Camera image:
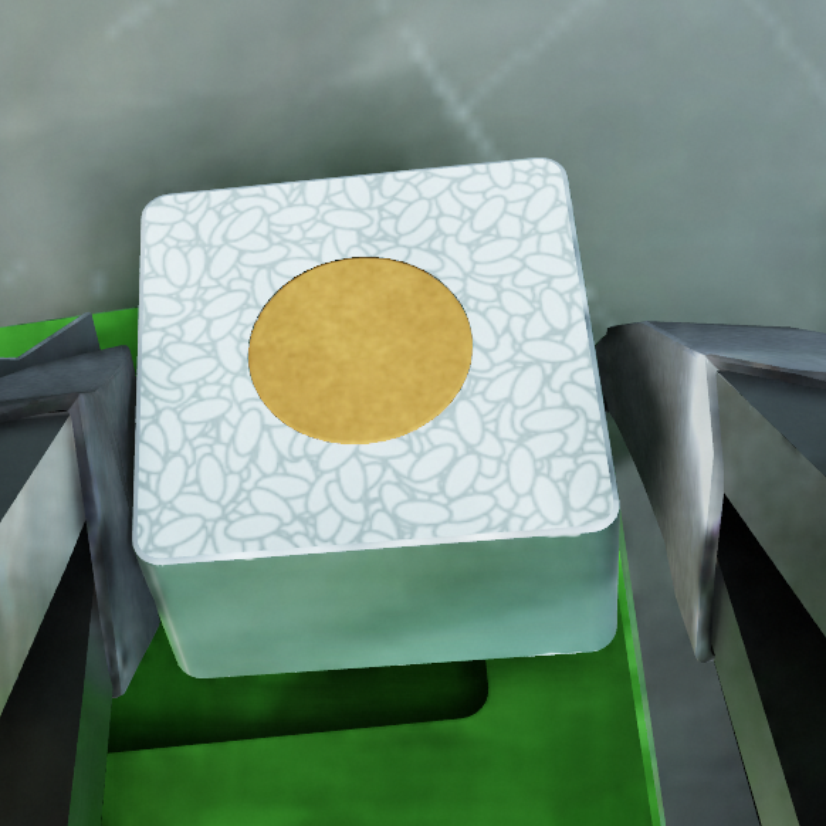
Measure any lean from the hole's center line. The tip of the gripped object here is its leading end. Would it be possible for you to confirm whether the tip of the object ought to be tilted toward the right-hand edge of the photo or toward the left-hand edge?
It ought to be tilted toward the right-hand edge.
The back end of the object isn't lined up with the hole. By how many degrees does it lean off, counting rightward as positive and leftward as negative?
+5°
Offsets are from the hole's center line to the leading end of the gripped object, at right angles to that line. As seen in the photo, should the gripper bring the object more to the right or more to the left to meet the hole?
It should bring it more to the left.
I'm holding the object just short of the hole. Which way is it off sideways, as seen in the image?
Right.
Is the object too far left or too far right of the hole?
right
